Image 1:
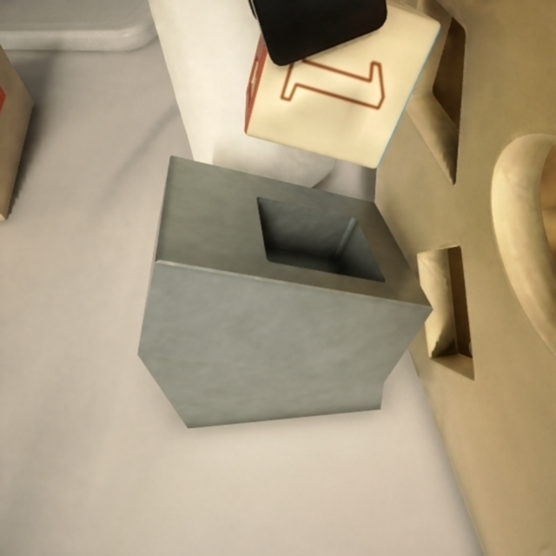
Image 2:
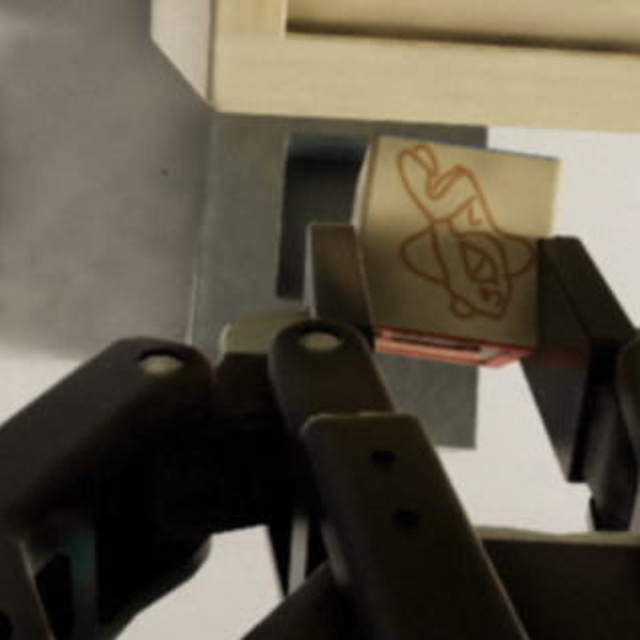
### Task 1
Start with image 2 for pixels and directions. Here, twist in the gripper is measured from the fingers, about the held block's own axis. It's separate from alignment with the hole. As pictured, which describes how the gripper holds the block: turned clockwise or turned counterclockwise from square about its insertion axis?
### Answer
It's held turned clockwise from square.

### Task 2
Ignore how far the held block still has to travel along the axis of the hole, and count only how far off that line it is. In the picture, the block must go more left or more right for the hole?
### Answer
More left

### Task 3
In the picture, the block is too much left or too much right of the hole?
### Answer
Too much right

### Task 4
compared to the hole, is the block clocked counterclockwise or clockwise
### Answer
clockwise

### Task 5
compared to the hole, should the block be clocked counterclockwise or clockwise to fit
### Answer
counterclockwise

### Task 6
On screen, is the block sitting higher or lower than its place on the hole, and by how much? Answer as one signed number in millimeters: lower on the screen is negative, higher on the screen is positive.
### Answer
-18.1 mm
